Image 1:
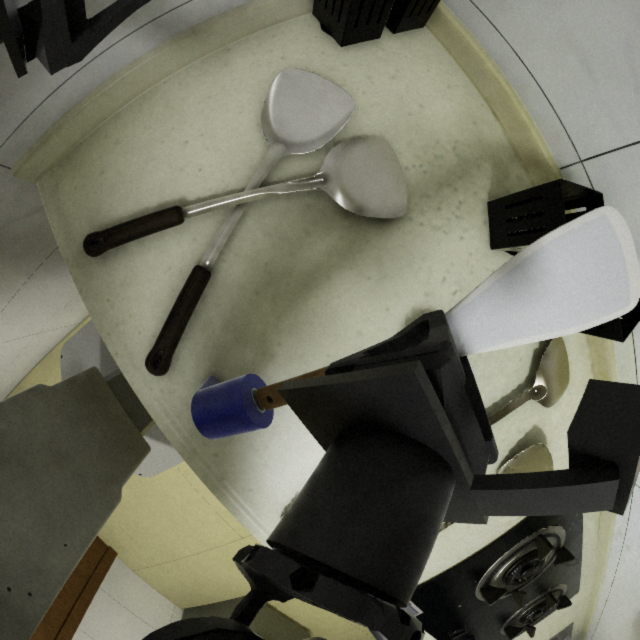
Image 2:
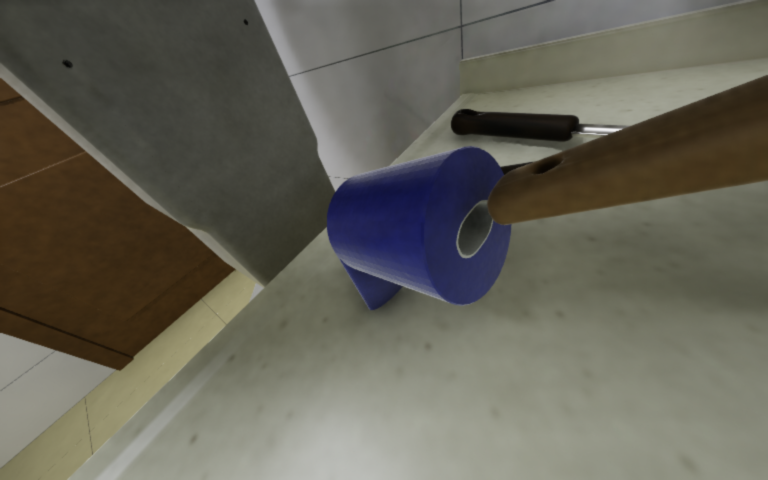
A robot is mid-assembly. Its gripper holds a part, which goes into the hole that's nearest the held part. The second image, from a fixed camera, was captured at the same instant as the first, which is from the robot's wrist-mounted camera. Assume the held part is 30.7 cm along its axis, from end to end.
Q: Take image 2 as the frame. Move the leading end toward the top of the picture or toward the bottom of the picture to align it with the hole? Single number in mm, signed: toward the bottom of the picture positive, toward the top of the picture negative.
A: +9
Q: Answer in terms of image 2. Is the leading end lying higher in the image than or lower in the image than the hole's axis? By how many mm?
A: 9 mm higher
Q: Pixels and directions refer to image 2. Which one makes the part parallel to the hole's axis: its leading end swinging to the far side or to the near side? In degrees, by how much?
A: 3° to the near side
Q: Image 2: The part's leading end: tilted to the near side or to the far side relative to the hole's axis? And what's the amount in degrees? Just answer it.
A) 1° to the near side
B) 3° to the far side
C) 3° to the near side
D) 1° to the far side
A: B
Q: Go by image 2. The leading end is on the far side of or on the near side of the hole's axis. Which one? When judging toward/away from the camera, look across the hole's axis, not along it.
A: near side
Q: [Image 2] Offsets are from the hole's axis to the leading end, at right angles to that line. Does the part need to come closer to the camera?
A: No.
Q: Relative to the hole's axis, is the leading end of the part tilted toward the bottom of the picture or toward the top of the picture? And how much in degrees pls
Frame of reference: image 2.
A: 12° down
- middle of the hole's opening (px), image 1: [258, 400]
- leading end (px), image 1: [260, 400]
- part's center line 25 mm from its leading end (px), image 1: [281, 393]
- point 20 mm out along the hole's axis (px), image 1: [277, 394]
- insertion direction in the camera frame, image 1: [-0.90, 0.34, 0.27]
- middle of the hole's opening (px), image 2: [476, 228]
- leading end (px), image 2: [495, 200]
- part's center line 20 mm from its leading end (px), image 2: [581, 176]
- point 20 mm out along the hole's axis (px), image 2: [547, 232]
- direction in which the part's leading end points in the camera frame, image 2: [-0.56, 0.12, 0.82]
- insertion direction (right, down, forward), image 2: [-0.61, -0.09, 0.78]
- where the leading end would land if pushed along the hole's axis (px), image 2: [473, 201]
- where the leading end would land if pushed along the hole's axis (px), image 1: [253, 402]
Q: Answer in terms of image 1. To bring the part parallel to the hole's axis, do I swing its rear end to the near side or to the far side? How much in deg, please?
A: 13° to the far side
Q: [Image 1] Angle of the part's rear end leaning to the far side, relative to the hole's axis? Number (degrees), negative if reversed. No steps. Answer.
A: -13
